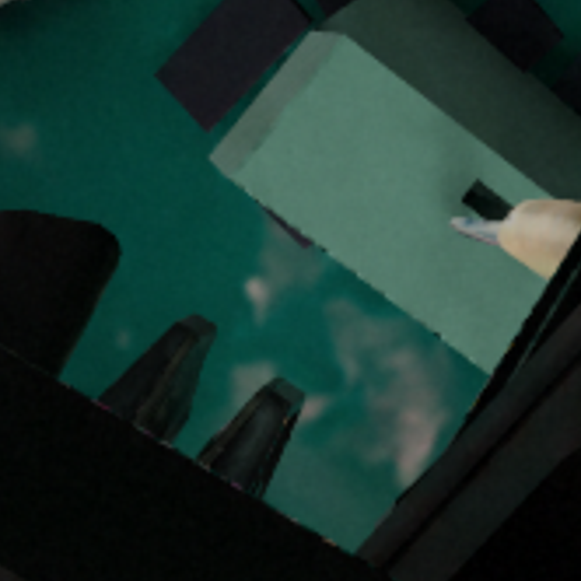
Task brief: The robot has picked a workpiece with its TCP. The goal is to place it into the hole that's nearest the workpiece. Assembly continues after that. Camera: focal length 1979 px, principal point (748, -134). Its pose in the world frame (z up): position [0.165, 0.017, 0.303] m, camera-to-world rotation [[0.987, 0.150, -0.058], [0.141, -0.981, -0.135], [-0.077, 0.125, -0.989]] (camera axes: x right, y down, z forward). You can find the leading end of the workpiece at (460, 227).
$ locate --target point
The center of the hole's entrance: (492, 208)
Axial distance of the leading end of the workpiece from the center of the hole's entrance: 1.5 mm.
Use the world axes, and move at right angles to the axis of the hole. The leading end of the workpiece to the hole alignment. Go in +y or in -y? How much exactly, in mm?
+y, 2.2 mm
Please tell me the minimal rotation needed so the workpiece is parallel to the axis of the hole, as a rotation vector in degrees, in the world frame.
[3, -2, -1]
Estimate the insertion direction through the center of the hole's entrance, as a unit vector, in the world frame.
[-0.37, -0.24, -0.90]
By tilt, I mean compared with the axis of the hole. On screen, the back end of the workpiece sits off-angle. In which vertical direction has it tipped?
Up
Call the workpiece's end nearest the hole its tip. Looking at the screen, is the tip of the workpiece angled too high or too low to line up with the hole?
Too low
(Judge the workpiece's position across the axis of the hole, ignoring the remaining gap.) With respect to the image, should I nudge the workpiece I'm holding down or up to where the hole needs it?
up
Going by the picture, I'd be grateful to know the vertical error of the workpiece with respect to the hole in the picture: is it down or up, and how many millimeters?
Down, 2.0 mm
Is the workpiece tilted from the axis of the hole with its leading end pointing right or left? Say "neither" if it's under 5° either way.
neither
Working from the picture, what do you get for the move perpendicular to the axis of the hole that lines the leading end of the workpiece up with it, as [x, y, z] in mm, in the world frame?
[3.4, 2.2, -2.0]
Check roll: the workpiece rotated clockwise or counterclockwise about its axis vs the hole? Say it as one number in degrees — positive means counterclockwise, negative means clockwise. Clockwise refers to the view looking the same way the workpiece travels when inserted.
2
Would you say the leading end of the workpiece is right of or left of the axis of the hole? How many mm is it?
Left, 4.1 mm
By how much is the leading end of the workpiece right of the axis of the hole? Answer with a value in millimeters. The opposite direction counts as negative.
-4.1
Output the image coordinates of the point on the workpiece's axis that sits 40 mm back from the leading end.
(552, 245)
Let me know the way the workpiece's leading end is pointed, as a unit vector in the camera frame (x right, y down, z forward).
[-0.36, 0.13, 0.92]
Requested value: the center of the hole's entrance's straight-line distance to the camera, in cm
23.9 cm
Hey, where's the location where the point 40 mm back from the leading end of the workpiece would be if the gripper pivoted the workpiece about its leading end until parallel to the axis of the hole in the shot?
(537, 270)
